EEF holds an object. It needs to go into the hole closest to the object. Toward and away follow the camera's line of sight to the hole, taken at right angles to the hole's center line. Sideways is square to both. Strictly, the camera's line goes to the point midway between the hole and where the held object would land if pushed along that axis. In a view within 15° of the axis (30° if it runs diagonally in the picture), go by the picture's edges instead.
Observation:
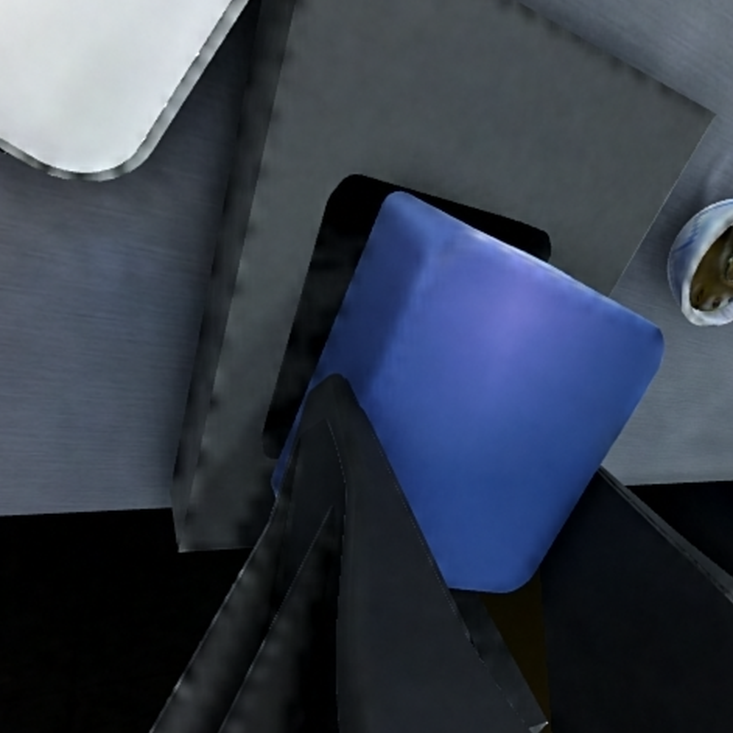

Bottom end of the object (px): (427, 381)
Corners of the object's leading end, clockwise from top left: (388, 181), (581, 281), (453, 520), (265, 487)
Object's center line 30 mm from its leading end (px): (482, 440)
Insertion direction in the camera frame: [-0.39, -0.64, 0.66]
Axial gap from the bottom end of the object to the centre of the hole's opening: 11.0 mm
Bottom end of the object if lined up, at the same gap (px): (421, 374)
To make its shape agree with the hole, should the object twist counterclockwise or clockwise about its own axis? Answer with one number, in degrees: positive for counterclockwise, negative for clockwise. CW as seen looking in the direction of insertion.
9
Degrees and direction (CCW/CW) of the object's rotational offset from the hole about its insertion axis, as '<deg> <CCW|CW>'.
9 CW
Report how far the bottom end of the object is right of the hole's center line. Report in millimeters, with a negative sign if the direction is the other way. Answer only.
0.2
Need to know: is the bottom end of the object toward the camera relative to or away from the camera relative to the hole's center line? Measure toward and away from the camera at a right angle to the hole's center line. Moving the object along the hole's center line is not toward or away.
Away
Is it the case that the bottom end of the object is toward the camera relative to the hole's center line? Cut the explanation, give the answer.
No
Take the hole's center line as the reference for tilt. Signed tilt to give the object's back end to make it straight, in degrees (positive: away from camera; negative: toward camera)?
+11°
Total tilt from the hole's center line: 12°
